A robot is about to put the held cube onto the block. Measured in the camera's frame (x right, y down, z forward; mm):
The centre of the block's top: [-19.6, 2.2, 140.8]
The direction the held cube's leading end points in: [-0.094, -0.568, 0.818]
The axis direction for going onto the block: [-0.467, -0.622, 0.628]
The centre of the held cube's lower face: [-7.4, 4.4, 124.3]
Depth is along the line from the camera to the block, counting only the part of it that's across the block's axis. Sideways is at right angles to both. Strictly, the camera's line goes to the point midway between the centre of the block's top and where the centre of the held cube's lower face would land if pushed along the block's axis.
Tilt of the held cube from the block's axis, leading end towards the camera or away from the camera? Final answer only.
Away

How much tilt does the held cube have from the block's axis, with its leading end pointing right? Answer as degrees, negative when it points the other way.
18

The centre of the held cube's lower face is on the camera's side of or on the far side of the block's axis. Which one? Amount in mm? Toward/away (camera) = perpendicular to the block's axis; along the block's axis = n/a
Camera's side, 8 mm

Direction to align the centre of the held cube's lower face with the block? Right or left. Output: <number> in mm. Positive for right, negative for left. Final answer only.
-7
